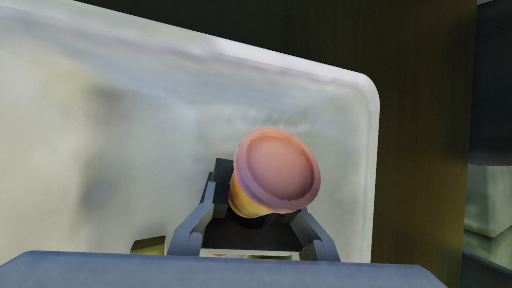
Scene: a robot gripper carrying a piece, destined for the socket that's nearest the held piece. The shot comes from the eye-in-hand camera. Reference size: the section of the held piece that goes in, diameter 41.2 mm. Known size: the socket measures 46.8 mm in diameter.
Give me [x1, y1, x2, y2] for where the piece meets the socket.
[200, 120, 330, 250]
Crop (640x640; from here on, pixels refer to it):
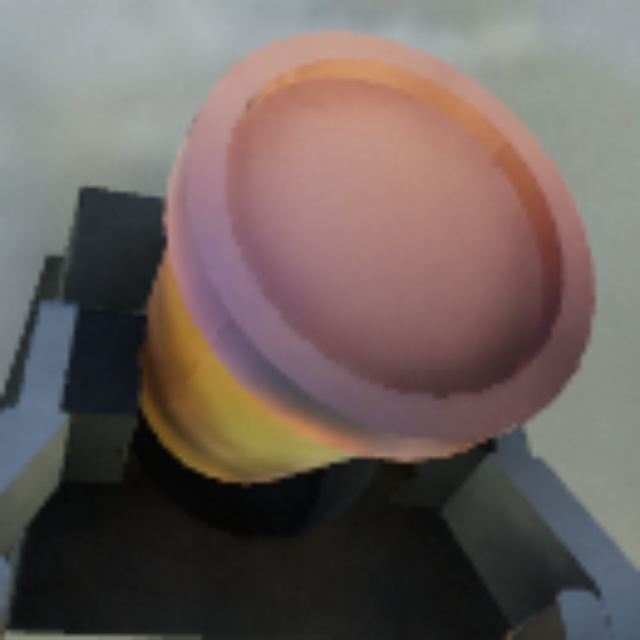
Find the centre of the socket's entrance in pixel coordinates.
(259, 383)
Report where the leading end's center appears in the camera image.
(240, 366)
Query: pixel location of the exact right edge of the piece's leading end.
(341, 380)
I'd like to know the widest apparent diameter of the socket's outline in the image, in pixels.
290
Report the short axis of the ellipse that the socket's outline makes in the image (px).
263
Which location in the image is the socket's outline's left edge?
(118, 367)
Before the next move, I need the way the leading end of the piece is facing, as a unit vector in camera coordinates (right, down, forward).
[-0.35, 0.55, 0.76]
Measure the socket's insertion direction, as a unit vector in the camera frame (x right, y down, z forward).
[-0.30, 0.58, 0.76]
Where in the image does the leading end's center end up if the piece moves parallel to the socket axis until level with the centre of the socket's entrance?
(229, 382)
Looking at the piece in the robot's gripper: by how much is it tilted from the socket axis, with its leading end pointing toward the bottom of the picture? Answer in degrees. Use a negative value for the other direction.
-1
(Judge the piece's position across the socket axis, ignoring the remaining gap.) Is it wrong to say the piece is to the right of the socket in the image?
Yes
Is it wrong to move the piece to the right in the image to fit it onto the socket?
No
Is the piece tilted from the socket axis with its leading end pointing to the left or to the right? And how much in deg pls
3° left
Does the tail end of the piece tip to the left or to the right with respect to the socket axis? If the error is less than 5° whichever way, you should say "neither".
neither
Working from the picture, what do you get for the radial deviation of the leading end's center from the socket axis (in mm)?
5.2
